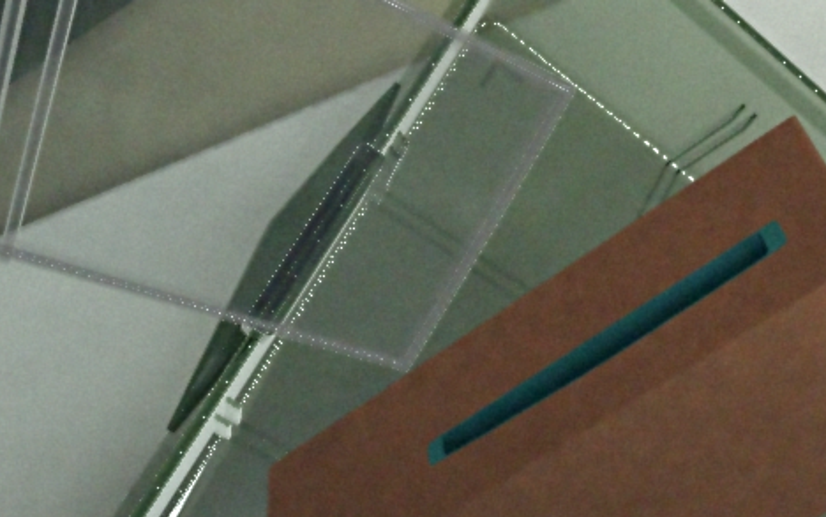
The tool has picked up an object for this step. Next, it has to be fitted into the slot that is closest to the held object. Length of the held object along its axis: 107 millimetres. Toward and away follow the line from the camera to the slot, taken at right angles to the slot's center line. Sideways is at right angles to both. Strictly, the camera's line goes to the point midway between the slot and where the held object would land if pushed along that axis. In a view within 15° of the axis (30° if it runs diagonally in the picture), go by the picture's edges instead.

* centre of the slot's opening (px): (595, 351)
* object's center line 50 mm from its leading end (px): (62, 92)
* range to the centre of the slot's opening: 13.1 cm
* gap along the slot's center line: 14 mm
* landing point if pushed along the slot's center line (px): (546, 303)
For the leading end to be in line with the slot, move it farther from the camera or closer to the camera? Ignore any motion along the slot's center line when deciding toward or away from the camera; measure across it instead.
closer
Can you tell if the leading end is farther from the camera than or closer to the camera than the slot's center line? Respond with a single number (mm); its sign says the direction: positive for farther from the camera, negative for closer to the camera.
+16
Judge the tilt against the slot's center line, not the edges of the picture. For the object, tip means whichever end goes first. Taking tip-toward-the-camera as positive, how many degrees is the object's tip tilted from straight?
9 degrees
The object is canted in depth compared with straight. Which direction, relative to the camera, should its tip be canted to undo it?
Away from the camera
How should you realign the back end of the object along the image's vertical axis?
Tilt it up
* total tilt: 24°
